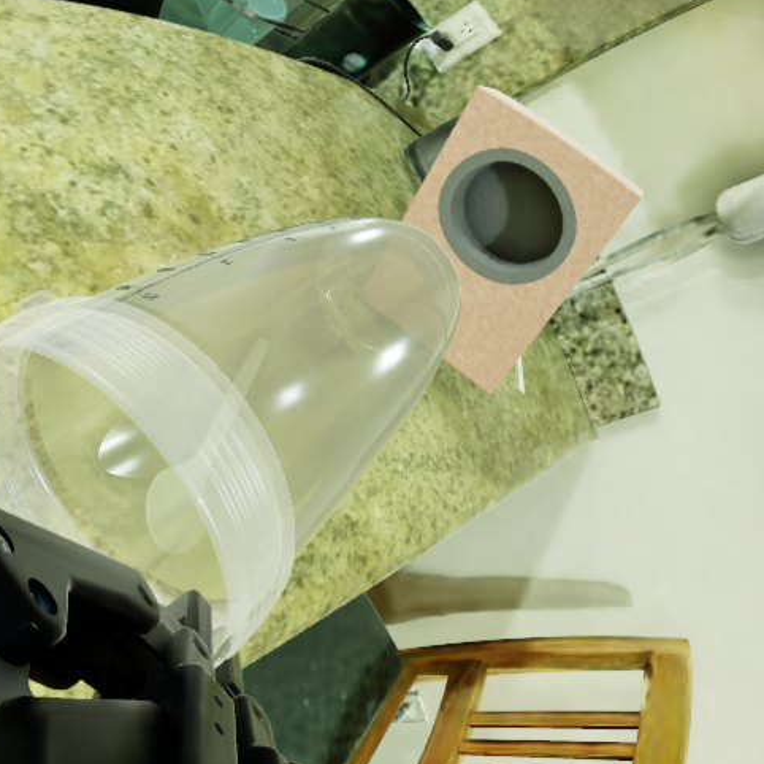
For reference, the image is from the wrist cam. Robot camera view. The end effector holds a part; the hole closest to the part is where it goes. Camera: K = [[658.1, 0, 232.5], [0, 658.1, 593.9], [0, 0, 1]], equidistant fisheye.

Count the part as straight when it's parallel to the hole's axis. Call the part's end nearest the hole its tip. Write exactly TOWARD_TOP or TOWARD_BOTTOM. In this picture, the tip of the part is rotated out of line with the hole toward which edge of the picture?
TOWARD_TOP

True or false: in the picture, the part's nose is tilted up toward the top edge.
True

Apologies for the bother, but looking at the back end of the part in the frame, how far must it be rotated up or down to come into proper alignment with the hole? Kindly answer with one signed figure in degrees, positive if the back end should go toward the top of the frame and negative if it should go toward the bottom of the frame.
+2°

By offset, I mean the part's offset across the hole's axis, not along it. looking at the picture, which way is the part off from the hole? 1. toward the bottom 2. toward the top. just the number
1

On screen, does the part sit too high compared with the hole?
No

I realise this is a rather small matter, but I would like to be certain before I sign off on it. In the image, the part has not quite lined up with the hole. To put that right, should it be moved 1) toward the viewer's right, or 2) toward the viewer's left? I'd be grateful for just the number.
1

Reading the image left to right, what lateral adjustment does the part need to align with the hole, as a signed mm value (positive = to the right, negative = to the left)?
+6.0 mm

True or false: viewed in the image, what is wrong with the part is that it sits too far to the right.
False
